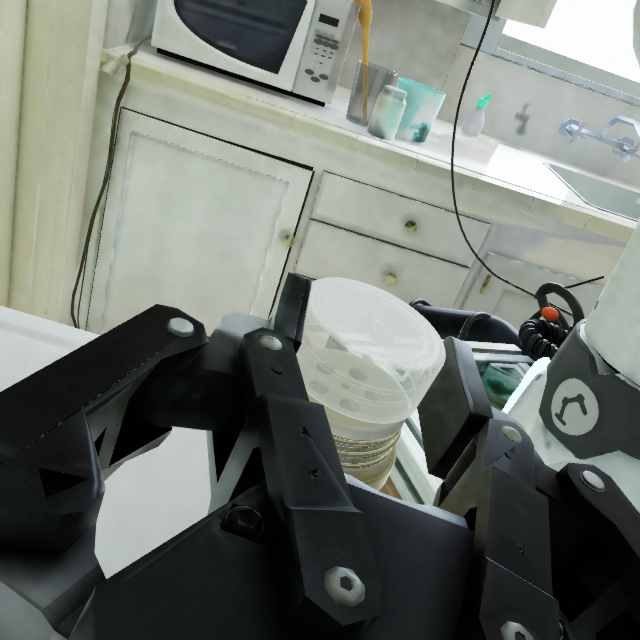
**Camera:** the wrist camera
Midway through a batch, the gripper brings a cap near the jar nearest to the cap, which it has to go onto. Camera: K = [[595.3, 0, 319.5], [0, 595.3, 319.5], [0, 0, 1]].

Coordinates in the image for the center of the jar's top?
[345, 385]
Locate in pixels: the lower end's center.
[350, 369]
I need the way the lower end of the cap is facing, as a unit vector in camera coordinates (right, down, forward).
[-0.38, 0.79, 0.48]
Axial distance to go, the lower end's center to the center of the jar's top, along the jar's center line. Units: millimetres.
5 mm
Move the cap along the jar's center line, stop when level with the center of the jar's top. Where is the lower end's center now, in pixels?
[345, 381]
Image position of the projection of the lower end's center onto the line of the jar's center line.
[350, 372]
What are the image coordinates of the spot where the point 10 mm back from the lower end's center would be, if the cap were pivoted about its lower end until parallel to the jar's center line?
[360, 341]
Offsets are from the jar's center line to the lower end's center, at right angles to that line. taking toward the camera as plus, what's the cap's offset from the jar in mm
-2 mm
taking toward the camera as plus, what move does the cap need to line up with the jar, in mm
+2 mm
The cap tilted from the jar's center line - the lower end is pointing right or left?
left
